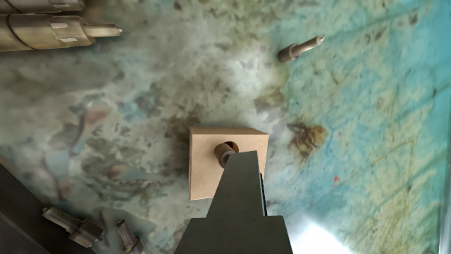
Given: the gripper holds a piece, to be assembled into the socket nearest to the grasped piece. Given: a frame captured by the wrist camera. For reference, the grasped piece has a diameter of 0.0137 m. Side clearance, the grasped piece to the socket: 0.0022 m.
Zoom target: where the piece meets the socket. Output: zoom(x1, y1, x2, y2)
zoom(180, 100, 280, 200)
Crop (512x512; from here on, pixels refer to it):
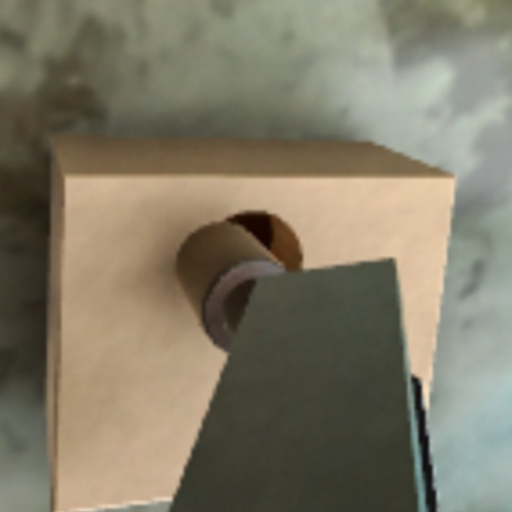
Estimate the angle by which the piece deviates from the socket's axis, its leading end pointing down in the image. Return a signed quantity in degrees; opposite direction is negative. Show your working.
Leading end at [217, 264]
10 mm back along its center line: [236, 288]
If it were straight, that would be at [235, 288]
The difference has a component of 0.5 px up in the image
At about 6.67 px/mm, that's 0.5 / 6.67 = 0.1 mm
Its rear end leans asin(0.1 / 10) = 1° that way, so its leading end points down in the image
Final answer: 1
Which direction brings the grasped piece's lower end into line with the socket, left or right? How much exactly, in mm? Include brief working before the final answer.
Leading end at [217, 264], socket at [249, 266]
Gap along the axis ≈ 0.3 mm
Pushed straight in, it lands at [216, 263]
Its miss has a component of 32.6 px left
Scale that way ≈ 6.13 px/mm
Offset = 32.6 / 6.13 = 5.3 mm
Final answer: 5.3 mm right
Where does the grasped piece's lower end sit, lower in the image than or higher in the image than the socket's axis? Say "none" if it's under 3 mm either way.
none
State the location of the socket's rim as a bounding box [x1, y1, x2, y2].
[193, 211, 302, 320]
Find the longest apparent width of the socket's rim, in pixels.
115
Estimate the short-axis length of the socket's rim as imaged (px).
102
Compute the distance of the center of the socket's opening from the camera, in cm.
11.3 cm
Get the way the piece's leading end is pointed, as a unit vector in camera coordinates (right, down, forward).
[-0.29, -0.17, 0.94]
